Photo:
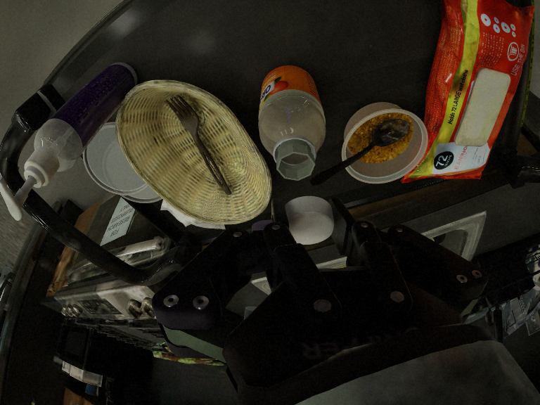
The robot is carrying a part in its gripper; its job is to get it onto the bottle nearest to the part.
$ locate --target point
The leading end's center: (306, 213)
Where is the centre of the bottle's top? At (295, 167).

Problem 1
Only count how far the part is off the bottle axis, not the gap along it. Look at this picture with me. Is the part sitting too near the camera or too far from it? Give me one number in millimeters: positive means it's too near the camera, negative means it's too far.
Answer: -7 mm

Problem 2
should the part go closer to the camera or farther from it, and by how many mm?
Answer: closer to the camera, 7 mm

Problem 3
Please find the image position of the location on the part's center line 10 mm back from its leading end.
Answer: (307, 225)

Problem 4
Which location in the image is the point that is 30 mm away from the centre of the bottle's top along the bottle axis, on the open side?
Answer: (298, 197)

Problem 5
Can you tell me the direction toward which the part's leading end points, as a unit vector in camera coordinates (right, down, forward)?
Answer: [0.02, -0.74, 0.67]

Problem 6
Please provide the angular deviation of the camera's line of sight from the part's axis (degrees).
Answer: 50°

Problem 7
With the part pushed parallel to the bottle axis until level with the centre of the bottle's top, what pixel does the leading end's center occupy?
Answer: (301, 173)

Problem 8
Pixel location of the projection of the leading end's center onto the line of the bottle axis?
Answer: (299, 207)

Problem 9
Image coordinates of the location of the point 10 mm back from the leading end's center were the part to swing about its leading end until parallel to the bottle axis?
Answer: (307, 226)
